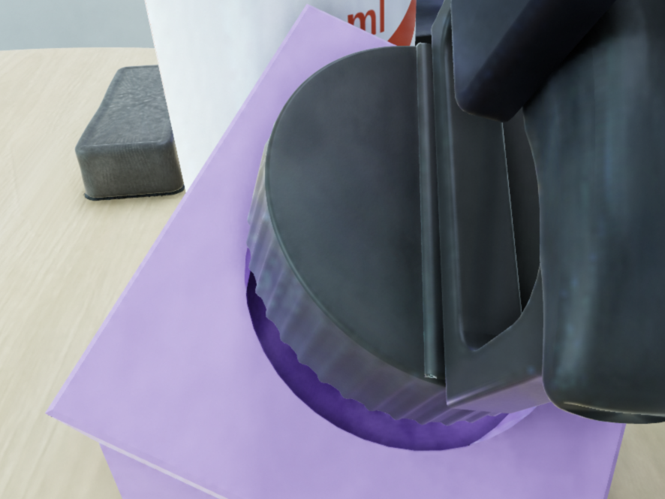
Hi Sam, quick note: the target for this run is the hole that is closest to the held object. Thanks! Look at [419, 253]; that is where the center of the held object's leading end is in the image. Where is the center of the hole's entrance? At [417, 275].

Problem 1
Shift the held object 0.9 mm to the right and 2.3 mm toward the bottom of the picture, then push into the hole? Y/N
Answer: No. Tilt the held object's tail end 8° to the left and 5° toward the bottom of the picture, pivoting on its leading end. Then make that move, and guide it straight in.
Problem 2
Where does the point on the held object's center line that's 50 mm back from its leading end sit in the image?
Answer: [561, 77]
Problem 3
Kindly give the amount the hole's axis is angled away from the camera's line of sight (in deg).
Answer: 26°
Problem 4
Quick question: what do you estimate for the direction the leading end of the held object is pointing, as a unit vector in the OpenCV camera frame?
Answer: [-0.30, 0.42, 0.86]
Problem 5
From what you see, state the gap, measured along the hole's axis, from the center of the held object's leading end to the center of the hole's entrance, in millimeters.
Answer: 5.8 mm
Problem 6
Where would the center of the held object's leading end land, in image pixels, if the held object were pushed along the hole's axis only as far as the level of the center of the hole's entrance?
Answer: [413, 264]
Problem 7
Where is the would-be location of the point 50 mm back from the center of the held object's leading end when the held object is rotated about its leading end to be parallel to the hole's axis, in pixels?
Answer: [515, 96]
